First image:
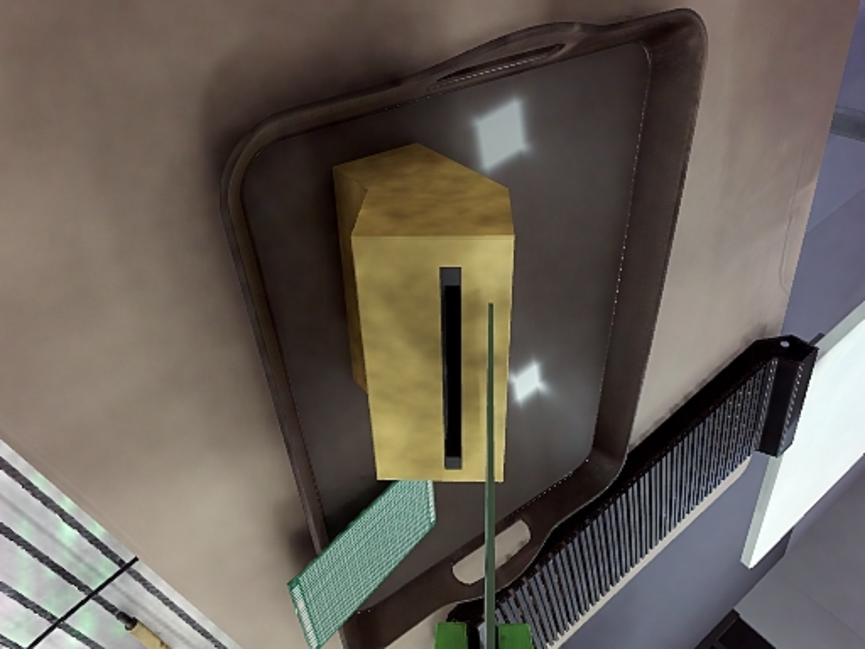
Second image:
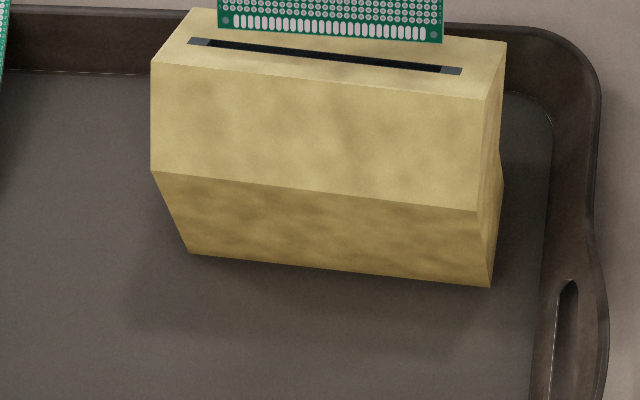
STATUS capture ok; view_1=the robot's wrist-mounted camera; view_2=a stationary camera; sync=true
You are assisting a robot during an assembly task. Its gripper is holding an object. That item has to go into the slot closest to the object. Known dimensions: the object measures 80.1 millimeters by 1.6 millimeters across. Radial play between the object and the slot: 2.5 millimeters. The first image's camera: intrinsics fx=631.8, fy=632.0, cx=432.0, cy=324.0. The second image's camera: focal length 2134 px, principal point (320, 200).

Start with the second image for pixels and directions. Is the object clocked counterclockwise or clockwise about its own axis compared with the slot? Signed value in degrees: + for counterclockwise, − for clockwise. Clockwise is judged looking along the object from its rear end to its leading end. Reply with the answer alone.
0
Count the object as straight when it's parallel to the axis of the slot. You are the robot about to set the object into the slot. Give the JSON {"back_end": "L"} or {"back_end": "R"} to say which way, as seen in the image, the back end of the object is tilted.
{"back_end": "L"}
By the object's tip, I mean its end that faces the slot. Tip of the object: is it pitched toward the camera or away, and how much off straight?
Toward, 2°
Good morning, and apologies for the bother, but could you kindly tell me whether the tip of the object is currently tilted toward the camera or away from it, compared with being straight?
Toward
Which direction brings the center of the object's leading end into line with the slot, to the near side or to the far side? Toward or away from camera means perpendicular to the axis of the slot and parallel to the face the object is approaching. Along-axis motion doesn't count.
Far side
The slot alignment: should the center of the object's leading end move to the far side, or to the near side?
Far side
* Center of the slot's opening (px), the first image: (452, 379)
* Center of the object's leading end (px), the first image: (489, 392)
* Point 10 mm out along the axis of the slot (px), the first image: (451, 395)
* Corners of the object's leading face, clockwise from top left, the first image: (488, 303), (493, 303), (489, 466), (485, 466)
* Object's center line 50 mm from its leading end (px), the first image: (488, 503)
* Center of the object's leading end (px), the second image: (329, 35)
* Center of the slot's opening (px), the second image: (323, 55)
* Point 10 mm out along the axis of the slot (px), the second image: (324, 29)
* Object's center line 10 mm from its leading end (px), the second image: (329, 8)
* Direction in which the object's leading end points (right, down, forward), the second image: [0.00, 0.91, 0.40]
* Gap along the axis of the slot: 14 mm
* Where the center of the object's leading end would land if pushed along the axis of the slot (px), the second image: (327, 71)
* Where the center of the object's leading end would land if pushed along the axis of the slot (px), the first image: (488, 370)
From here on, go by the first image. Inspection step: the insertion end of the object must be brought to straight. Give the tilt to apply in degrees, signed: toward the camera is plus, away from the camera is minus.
-2°
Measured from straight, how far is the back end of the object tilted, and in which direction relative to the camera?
2°, away from the camera
